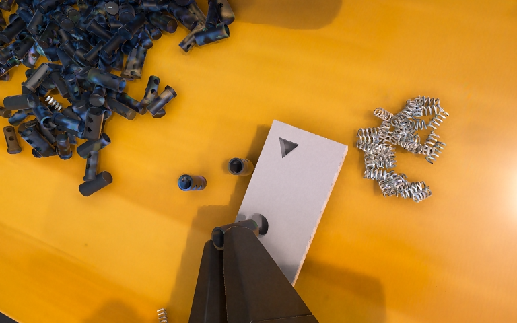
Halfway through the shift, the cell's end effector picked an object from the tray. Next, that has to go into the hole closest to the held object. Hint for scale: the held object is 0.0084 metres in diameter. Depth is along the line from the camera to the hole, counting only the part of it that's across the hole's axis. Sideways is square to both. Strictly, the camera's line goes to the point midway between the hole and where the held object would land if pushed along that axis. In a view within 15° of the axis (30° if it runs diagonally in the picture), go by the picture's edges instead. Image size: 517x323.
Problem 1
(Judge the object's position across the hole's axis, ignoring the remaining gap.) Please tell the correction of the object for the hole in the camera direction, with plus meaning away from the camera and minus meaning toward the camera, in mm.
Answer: +2.3 mm

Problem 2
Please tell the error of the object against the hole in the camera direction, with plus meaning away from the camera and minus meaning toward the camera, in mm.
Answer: -2.3 mm

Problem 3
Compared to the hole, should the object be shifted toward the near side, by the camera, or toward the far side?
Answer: Toward the far side, 2.3 mm.

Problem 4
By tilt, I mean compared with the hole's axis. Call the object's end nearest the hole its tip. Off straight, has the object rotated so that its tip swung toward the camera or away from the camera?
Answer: Toward the camera
